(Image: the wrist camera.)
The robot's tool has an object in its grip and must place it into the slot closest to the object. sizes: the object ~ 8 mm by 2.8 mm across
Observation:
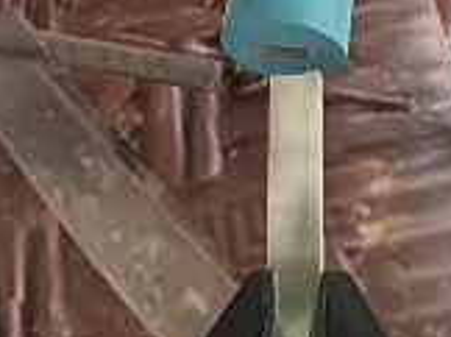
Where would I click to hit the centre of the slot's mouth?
(282, 51)
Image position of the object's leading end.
(296, 76)
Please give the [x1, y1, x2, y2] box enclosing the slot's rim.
[254, 42, 310, 59]
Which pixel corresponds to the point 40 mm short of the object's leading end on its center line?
(295, 324)
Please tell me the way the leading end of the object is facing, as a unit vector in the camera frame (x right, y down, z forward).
[0.00, -0.90, 0.45]
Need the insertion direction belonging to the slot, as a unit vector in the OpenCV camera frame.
[0.13, -0.88, 0.45]
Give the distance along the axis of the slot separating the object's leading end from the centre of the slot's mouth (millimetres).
3.1 mm
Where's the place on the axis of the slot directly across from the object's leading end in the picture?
(279, 68)
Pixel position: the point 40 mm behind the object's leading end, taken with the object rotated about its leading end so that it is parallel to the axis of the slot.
(260, 321)
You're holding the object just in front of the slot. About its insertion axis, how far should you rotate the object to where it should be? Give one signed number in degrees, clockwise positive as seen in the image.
+13°
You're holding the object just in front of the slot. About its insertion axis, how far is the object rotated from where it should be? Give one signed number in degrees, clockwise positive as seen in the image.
-13°
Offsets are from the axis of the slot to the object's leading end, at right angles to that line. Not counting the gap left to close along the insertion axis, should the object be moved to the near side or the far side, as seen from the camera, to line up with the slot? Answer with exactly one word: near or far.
near
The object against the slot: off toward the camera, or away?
away
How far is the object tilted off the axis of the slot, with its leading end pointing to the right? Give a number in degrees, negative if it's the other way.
-7
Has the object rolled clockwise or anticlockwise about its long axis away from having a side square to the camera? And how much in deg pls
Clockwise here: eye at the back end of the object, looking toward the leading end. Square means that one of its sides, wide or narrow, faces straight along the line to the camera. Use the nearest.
anticlockwise, 15°
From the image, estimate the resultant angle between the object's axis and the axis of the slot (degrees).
7°
